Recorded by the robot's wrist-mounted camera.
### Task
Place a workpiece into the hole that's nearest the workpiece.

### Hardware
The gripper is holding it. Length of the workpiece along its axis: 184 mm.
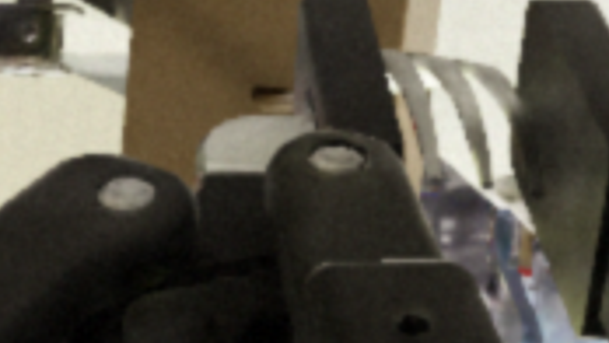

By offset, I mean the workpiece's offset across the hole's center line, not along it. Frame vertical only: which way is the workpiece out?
Toward the bottom
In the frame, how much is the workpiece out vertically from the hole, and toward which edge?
2 mm, toward the bottom edge
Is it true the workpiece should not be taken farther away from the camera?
Yes
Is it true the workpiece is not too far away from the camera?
No
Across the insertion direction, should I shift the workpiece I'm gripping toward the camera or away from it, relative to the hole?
I should shift it toward the camera.
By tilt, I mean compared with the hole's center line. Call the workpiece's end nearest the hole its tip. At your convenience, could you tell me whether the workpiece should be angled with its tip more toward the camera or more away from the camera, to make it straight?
Toward
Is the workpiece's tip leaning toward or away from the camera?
It's leaning away from the camera.
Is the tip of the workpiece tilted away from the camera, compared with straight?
Yes
